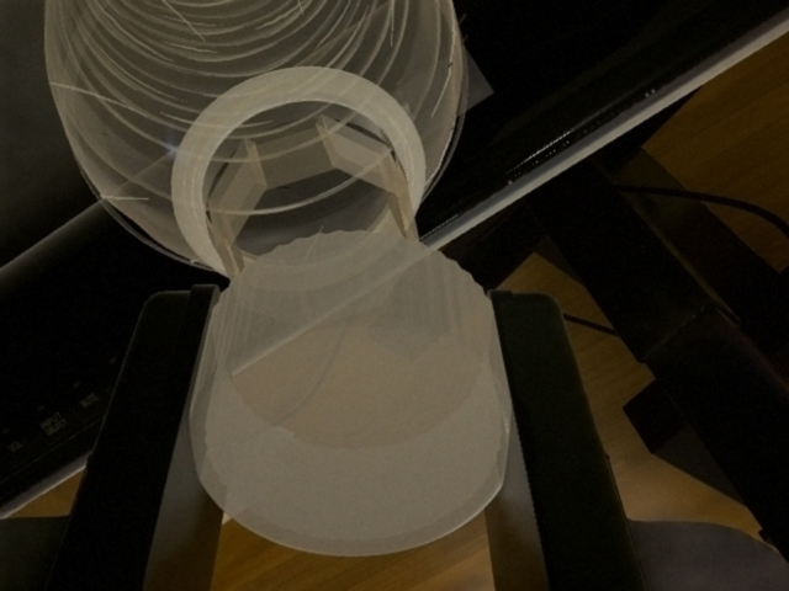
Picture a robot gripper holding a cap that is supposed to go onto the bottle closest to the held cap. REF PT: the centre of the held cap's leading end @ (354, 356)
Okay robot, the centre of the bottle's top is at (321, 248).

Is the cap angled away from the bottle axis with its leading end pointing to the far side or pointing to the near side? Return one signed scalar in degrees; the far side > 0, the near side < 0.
8
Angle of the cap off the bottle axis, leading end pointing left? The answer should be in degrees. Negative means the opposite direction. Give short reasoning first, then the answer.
Leading end at (354, 356)
10 mm back along its center line: (354, 426)
If it were straight, that would be at (379, 430)
The difference has a component of 22.7 px left
At about 11.21 px/mm, that's 22.7 / 11.21 = 2.0 mm
Its tail end leans asin(2.0 / 10) = 12° that way, so its leading end points right
Answer: -12
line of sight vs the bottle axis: 37°
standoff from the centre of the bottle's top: 18.2 mm
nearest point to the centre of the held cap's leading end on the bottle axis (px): (357, 355)
